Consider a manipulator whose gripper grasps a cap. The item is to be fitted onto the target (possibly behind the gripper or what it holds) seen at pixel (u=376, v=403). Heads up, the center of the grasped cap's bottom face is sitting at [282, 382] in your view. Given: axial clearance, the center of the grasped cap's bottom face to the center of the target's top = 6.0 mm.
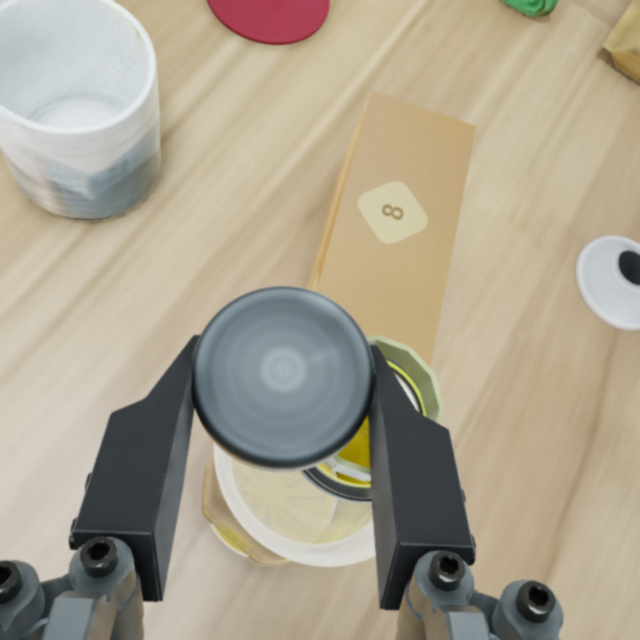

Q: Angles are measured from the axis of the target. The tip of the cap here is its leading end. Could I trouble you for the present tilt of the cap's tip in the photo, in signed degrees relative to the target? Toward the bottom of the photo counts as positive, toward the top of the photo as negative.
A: -3°
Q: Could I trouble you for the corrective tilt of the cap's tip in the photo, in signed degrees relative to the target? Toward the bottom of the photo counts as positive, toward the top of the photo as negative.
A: +3°
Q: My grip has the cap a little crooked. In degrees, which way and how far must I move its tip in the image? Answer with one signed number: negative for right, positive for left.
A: 8°
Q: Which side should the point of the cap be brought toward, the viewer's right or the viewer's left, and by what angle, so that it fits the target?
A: The viewer's left, 8°
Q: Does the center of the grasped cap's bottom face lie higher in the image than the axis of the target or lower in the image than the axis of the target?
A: higher
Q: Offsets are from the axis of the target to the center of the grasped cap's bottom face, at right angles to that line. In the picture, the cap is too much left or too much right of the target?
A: Too much left
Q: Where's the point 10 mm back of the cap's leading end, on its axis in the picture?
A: [283, 373]
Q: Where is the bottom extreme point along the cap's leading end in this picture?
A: [281, 473]
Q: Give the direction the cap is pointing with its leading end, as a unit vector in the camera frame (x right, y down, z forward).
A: [-0.06, 0.29, 0.96]
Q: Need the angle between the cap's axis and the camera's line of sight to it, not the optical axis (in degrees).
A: 12 degrees
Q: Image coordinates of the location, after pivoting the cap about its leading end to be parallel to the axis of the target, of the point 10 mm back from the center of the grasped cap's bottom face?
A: [289, 370]
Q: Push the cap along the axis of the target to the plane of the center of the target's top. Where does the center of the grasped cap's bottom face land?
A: [279, 388]
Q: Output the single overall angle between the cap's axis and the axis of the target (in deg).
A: 8 degrees
